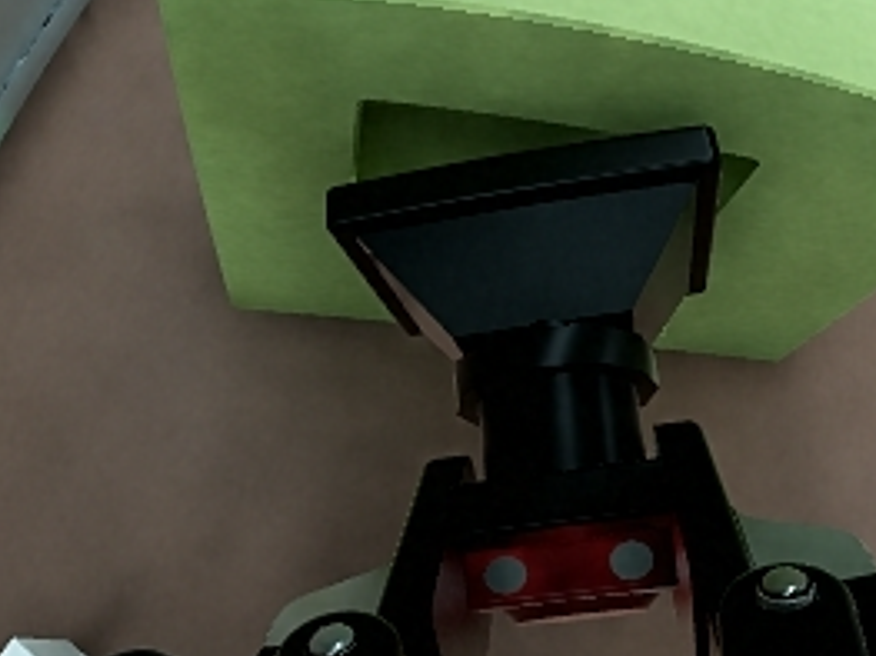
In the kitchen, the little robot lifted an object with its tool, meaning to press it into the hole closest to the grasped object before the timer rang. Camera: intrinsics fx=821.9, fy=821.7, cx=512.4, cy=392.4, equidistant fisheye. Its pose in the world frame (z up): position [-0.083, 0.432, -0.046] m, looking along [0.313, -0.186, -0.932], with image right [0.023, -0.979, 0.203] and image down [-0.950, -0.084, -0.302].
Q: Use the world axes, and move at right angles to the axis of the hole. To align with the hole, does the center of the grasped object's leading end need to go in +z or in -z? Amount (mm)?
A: -z, 3 mm
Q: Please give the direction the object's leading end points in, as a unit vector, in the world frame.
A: [0.99, 0.11, -0.03]
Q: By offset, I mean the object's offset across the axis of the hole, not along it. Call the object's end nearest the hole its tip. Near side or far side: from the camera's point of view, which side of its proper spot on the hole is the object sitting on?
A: Near side
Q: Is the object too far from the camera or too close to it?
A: Too close to the camera, by 3 mm.
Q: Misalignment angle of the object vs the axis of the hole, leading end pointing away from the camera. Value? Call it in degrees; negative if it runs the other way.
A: 0
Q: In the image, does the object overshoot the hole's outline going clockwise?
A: No.
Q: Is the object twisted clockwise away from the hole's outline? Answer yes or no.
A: No
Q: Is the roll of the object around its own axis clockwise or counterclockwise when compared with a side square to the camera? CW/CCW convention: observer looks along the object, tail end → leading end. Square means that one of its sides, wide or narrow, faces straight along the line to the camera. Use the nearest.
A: counterclockwise
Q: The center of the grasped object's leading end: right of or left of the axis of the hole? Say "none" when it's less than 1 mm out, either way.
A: none
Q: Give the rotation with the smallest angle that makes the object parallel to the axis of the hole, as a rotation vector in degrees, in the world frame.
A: [0, -2, -7]
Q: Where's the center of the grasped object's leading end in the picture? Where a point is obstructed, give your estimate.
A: [535, 222]
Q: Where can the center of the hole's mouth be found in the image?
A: [533, 209]
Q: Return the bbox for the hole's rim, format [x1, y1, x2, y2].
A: [347, 98, 763, 290]
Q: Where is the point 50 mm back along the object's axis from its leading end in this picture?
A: [575, 562]
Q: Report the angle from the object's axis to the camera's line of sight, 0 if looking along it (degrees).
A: 60 deg
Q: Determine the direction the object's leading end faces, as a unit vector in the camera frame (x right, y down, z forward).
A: [-0.10, -0.94, 0.32]
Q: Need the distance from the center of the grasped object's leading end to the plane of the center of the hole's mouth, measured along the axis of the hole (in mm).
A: 4 mm
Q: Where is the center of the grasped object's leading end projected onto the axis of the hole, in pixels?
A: [533, 232]
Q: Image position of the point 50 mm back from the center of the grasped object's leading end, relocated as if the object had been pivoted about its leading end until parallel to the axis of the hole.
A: [529, 564]
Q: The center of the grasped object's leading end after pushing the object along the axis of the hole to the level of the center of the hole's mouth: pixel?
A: [535, 199]
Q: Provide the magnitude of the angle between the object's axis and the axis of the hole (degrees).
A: 7 deg
